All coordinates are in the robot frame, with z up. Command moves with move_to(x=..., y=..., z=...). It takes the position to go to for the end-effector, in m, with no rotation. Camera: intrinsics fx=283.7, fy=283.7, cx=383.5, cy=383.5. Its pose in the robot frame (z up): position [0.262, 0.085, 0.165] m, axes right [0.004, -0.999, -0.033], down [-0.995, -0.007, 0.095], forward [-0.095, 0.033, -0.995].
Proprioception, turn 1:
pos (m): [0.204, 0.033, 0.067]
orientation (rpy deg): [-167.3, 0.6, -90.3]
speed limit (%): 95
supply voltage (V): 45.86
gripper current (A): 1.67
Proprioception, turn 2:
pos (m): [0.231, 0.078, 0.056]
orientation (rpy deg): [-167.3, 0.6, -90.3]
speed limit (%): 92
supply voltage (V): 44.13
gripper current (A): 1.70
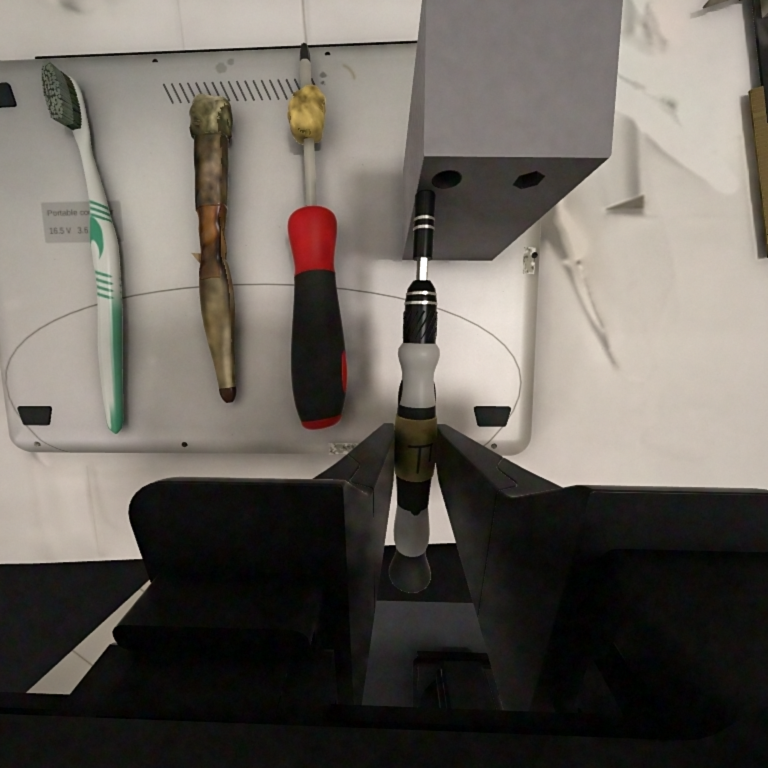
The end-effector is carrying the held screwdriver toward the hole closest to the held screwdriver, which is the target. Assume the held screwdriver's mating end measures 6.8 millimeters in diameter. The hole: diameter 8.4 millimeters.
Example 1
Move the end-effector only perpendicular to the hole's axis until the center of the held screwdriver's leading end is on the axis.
move_to(x=0.231, y=0.072, z=0.060)
